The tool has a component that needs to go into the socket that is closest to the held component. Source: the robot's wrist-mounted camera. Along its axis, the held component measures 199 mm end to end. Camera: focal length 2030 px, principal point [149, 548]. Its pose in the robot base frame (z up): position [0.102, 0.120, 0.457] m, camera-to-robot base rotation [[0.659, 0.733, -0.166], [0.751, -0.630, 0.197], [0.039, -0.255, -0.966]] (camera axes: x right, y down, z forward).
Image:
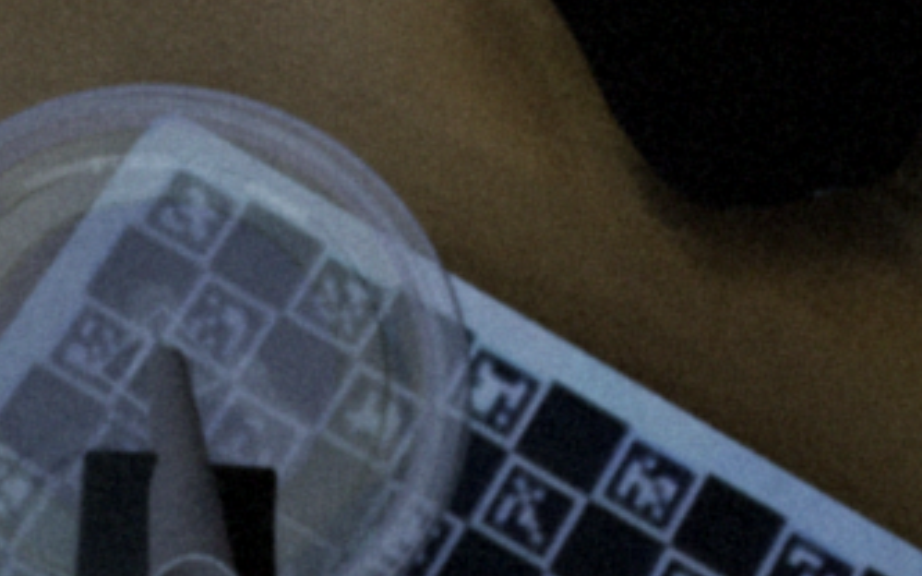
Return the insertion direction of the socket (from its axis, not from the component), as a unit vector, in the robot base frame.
[0.00, 0.00, -1.00]
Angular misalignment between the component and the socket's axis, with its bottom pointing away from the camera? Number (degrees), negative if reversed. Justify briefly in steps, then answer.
Bottom at [167, 363]
50 mm back along its center line: [171, 391]
If it were straight, that would be at [185, 236]
The difference has a component of 142.9 px closer to the camera
At about 6.94 px/mm, that's 142.9 / 6.94 = 20.6 mm
Its upper end leans asin(20.6 / 50) = 24° that way, so its bottom points farther from the camera
Final answer: 24
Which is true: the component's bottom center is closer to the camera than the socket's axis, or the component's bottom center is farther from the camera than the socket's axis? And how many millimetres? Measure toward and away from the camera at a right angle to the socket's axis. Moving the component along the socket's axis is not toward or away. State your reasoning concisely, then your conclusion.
Bottom at [167, 363], socket at [167, 359]
Gap along the axis ≈ 1.2 mm
Pushed straight in, it lands at [167, 365]
Its miss has a component of 6.0 px closer to the camera
Scale that way ≈ 5.91 px/mm
Offset = 6.0 / 5.91 = 1.0 mm
Final answer: 1.0 mm closer
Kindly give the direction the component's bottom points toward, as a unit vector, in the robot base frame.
[-0.28, 0.30, -0.91]
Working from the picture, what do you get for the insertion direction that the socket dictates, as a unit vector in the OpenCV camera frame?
[-0.04, 0.25, 0.97]
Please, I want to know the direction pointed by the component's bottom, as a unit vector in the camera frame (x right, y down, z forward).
[0.00, -0.16, 0.99]
